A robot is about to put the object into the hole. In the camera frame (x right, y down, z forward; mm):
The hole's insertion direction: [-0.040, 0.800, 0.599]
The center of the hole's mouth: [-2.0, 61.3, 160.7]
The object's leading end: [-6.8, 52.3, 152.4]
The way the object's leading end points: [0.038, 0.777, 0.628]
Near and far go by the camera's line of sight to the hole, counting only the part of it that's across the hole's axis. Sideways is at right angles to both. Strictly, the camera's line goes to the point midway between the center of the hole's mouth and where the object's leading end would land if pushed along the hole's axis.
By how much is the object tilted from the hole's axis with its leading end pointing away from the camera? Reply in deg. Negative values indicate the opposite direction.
2

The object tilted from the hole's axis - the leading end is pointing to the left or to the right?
Right

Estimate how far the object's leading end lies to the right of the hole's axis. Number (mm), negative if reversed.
-5.2

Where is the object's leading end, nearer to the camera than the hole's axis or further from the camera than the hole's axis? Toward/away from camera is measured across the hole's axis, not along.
Nearer
